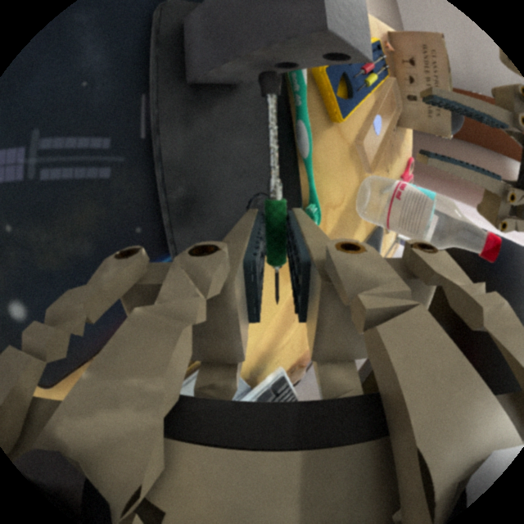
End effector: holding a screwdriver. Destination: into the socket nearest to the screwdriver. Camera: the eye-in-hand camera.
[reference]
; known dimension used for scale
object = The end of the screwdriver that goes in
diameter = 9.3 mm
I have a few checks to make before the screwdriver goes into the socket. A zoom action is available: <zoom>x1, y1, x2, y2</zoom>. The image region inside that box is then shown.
<zoom>200, 30, 330, 160</zoom>
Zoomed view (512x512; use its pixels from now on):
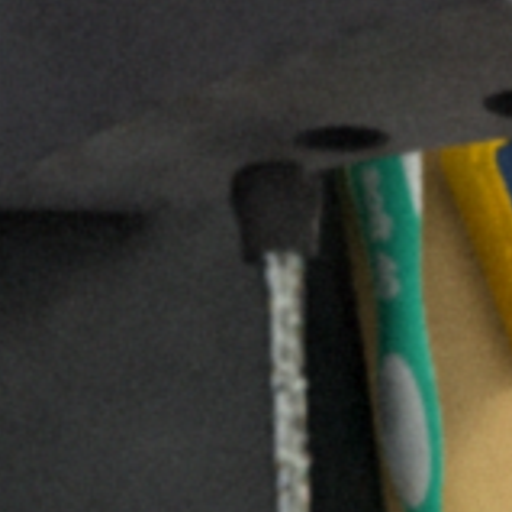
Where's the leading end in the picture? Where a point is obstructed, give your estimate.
(273, 172)
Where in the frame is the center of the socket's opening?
(341, 139)
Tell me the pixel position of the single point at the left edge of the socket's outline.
(291, 140)
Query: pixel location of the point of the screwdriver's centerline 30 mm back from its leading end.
(287, 441)
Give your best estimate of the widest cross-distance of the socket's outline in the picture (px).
98 px
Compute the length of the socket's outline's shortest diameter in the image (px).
25 px
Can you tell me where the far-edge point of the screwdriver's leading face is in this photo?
(276, 187)
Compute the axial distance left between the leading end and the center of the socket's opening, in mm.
4.6 mm
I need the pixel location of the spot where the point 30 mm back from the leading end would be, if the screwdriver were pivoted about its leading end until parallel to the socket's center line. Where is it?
(288, 441)
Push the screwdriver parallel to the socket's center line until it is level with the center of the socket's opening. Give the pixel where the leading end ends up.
(271, 134)
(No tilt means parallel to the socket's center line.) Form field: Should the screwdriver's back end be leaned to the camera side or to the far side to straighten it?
The back end should be leaned 7° to the far side.
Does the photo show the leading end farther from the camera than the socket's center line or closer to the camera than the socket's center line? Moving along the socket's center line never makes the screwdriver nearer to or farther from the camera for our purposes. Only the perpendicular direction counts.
closer
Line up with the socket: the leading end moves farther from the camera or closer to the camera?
farther
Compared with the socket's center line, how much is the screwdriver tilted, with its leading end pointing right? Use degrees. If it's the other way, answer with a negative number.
0
